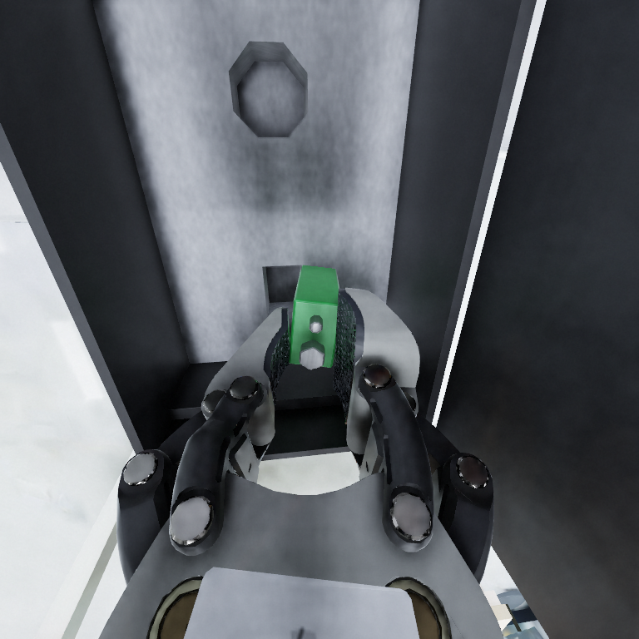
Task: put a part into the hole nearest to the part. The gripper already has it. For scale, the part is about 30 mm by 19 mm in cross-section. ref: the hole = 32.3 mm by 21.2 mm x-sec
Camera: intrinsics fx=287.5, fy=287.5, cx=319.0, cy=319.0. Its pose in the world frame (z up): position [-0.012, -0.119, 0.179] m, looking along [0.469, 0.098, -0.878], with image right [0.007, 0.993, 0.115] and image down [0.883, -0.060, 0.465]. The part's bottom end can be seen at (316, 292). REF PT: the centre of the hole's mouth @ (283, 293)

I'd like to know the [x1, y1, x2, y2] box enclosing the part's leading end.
[296, 264, 336, 318]
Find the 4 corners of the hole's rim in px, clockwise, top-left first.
(261, 266), (301, 264), (303, 317), (267, 320)
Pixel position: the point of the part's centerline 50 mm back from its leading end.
(314, 336)
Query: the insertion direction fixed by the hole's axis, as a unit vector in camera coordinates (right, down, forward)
[-0.11, -0.47, 0.88]
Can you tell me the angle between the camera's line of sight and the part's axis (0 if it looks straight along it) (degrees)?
21 degrees
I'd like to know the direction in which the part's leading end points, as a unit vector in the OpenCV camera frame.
[0.00, -0.44, 0.90]
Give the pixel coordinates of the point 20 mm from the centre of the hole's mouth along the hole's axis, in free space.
(284, 309)
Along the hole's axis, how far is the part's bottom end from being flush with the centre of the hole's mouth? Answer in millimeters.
3 mm
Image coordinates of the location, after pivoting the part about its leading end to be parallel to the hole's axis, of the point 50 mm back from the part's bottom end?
(328, 339)
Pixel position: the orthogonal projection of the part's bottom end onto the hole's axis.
(284, 295)
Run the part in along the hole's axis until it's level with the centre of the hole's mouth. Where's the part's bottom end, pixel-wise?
(315, 290)
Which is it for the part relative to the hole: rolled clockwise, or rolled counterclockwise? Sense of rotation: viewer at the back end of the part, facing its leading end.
Clockwise
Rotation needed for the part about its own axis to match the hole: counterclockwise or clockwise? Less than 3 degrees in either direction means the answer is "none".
Counterclockwise
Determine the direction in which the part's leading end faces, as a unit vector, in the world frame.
[0.04, 0.12, -0.99]
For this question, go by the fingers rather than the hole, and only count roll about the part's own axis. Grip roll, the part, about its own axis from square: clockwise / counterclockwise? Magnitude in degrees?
Clockwise, 7 degrees
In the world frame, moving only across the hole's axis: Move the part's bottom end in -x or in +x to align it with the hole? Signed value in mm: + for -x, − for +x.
-1
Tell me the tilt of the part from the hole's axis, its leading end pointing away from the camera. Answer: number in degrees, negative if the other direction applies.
+3
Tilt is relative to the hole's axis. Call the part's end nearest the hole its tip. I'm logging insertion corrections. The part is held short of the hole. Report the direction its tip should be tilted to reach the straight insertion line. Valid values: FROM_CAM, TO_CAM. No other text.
TO_CAM
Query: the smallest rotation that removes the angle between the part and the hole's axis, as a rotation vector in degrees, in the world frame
[-7, 2, 0]
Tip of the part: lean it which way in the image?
Left
